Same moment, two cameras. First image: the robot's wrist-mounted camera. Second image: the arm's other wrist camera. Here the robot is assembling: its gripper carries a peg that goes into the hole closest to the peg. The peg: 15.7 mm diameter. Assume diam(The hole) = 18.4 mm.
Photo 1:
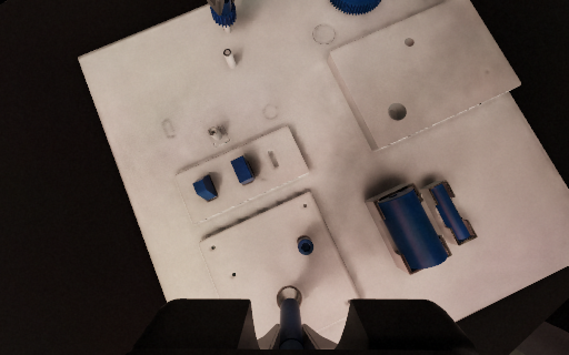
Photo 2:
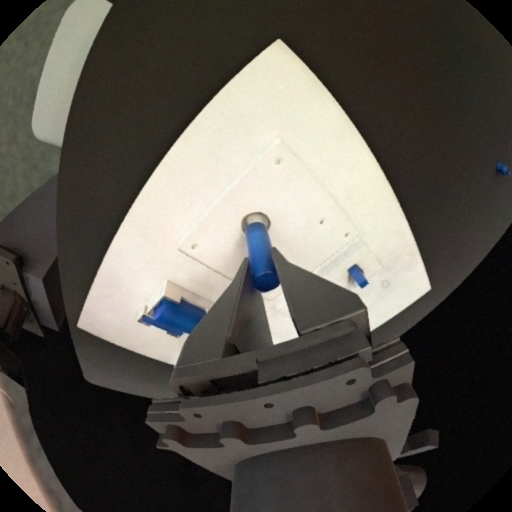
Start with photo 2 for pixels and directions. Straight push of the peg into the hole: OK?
No. Shift the peg 1.8 mm away from the viewer. Then push it straight in.
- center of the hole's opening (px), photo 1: x=289, y=299
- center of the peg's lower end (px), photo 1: x=289, y=307
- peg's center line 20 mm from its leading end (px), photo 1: x=290, y=322
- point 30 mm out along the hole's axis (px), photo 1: x=290, y=319
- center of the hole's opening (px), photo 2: x=255, y=224
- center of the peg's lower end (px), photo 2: x=256, y=231
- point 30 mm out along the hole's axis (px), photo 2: x=261, y=250
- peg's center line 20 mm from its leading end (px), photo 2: x=260, y=248
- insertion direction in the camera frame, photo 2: [-0.12, -0.65, 0.75]
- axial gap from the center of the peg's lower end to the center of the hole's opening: 10.6 mm
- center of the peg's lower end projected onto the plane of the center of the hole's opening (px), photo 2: x=254, y=223
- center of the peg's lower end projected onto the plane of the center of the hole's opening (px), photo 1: x=289, y=301
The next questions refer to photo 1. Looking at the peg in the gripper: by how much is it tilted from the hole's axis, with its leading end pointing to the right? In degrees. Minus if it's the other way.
0
